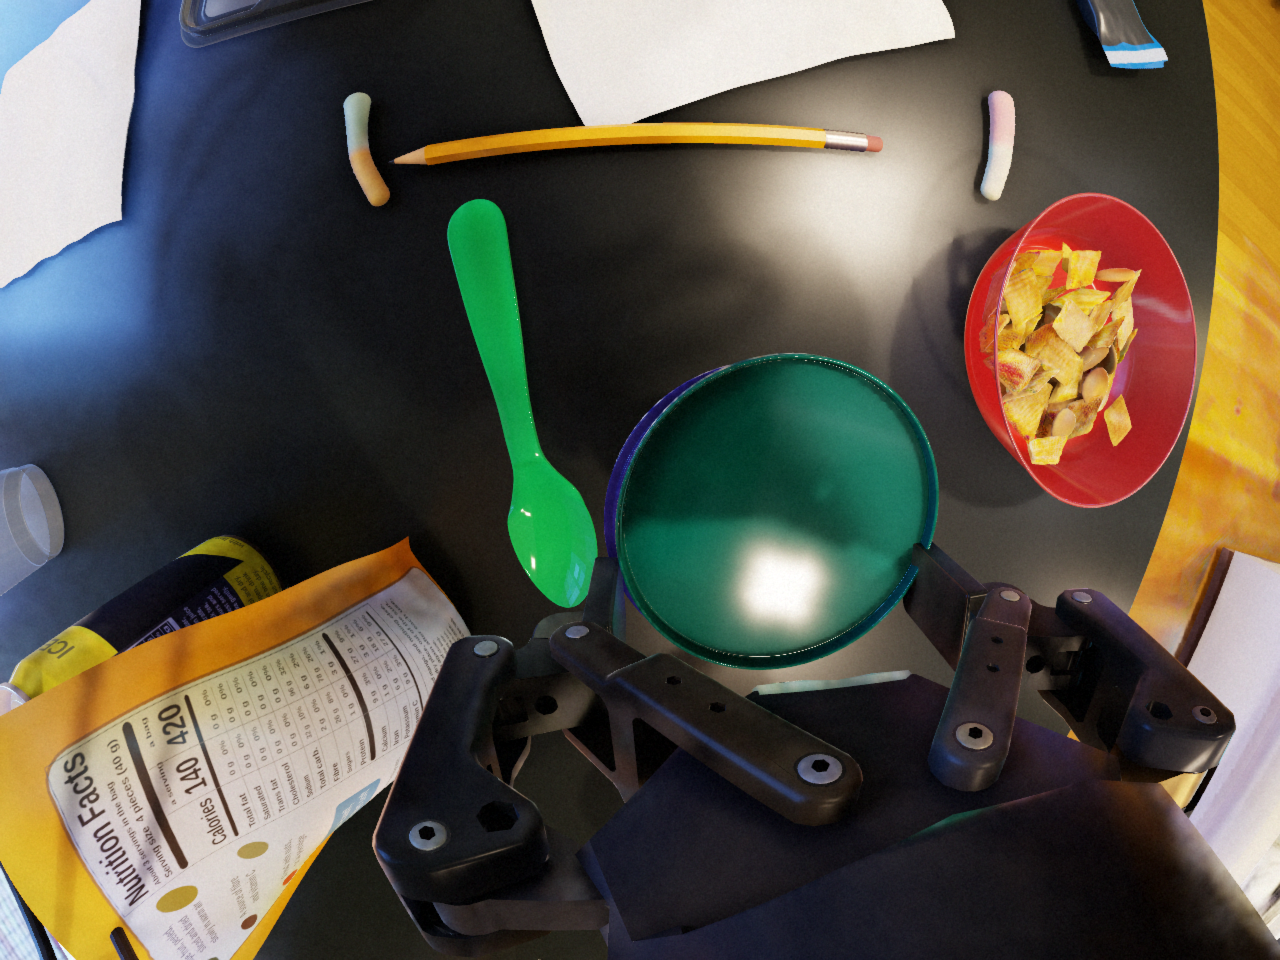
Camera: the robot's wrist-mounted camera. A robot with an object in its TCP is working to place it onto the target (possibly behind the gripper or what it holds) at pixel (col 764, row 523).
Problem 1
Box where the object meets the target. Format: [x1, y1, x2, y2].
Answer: [470, 240, 1030, 800]
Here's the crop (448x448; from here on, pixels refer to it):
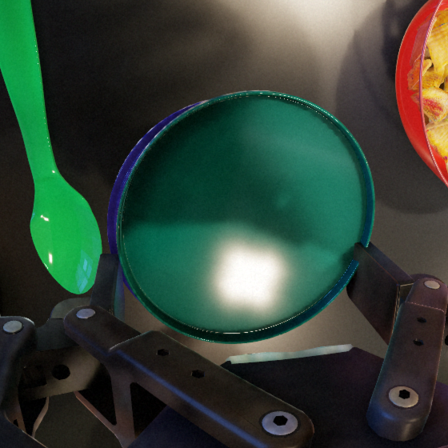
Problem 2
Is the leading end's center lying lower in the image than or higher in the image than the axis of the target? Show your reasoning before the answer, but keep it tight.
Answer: Leading end at (249, 222), target at (235, 226)
Gap along the axis ≈ 3.8 mm
Pushed straight on, it lands at (247, 219)
Its miss has a component of 7.8 px toward the top of the picture
Scale that way ≈ 2.75 px/mm
Offset = 7.8 / 2.75 = 2.8 mm
Answer: Higher
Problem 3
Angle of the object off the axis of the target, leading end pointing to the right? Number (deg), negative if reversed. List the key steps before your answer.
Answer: Leading end at (249, 222)
10 mm back along its center line: (256, 233)
If it were straight, that would be at (256, 232)
The difference has a component of 0.4 px to the left
At about 3.01 px/mm, that's 0.4 / 3.01 = 0.1 mm
Its rear end leans asin(0.1 / 10) = 1° that way, so its leading end points to the right
Answer: 1
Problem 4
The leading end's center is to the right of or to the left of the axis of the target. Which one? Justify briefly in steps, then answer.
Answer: Leading end at (249, 222), target at (235, 226)
Gap along the axis ≈ 3.8 mm
Pushed straight on, it lands at (247, 219)
Its miss has a component of 11.1 px to the right
Scale that way ≈ 2.8 px/mm
Offset = 11.1 / 2.8 = 4.0 mm
Answer: Right
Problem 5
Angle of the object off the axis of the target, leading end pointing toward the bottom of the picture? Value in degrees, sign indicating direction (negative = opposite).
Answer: -1
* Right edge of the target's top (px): (350, 224)
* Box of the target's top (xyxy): [108, 98, 350, 334]
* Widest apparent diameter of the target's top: 249 px
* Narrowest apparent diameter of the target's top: 230 px
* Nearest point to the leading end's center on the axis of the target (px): (237, 230)
